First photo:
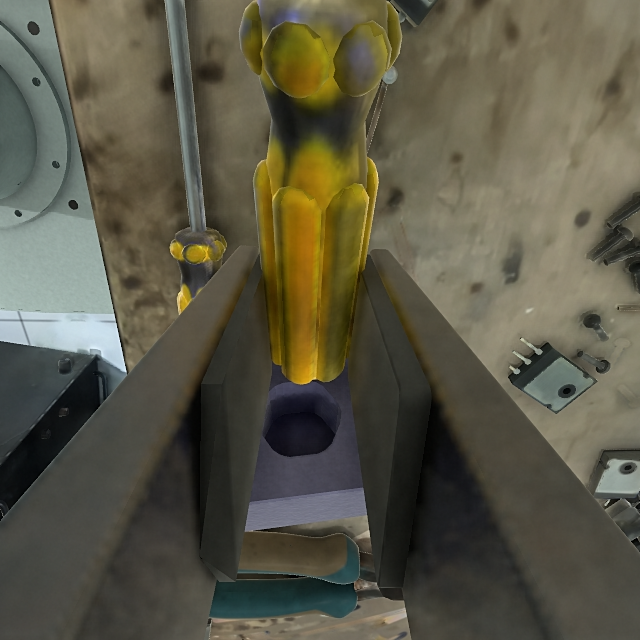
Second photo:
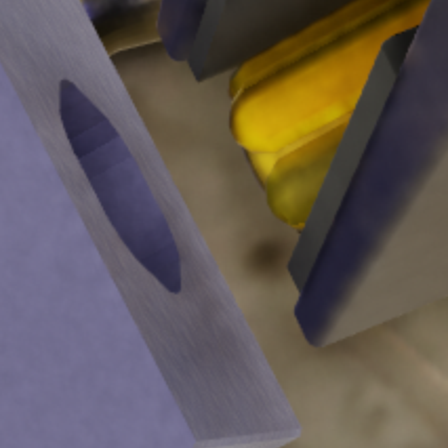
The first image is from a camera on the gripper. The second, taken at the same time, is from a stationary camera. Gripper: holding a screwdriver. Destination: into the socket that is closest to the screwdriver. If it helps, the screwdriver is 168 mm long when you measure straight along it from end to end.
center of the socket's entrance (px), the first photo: (299, 416)
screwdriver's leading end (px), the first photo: (310, 357)
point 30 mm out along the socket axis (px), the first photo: (297, 337)
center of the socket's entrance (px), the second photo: (120, 186)
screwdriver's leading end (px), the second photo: (263, 176)
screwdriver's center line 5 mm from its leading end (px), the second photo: (316, 147)
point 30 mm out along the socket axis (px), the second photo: (443, 5)
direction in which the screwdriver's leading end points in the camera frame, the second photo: [-0.84, 0.46, 0.29]
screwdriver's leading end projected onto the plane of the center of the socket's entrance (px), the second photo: (171, 227)
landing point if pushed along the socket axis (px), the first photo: (309, 377)

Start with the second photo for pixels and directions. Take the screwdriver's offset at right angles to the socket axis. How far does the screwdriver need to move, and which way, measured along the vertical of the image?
5.0 mm toward the top

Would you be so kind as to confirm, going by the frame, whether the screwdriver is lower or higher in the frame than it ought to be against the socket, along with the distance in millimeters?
Lower, 5.0 mm

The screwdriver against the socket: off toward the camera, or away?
away

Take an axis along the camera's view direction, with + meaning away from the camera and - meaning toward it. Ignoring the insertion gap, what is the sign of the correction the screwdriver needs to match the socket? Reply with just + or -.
-

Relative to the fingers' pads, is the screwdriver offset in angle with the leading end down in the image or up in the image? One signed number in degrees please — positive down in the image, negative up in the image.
0

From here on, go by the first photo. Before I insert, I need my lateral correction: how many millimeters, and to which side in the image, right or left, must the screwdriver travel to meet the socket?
2.5 mm, left

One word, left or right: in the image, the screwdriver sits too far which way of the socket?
right
